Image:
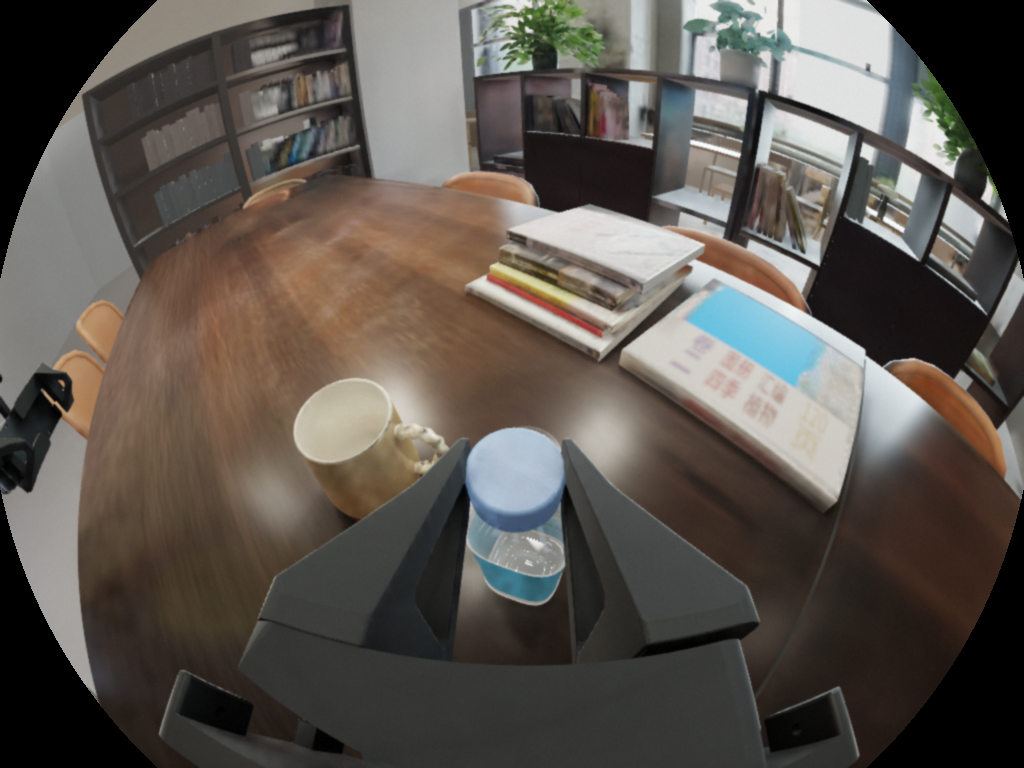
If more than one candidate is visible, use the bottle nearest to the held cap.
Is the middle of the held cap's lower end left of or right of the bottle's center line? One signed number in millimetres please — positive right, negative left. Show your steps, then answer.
Bottom at (515, 489), bottle at (526, 453)
Gap along the axis ≈ 4.4 mm
Pushed straight on, it lands at (516, 495)
Its miss has a component of 11.0 px left
Scale that way ≈ 2.82 px/mm
Offset = 11.0 / 2.82 = 3.9 mm
Final answer: -3.9
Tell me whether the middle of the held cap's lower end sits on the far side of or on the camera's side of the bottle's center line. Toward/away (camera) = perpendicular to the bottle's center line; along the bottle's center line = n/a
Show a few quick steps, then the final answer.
Bottom at (515, 489), bottle at (526, 453)
Gap along the axis ≈ 4.4 mm
Pushed straight on, it lands at (516, 495)
Its miss has a component of 41.6 px towards the camera
Scale that way ≈ 2.4 px/mm
Offset = 41.6 / 2.4 = 17.3 mm
Final answer: Camera's side
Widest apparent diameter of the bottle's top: 73 px
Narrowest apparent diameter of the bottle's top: 60 px
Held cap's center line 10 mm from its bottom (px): (515, 476)
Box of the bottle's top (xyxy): [489, 425, 562, 485]
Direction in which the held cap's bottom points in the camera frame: [0.02, 0.65, 0.76]
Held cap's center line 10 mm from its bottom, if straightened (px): (514, 474)
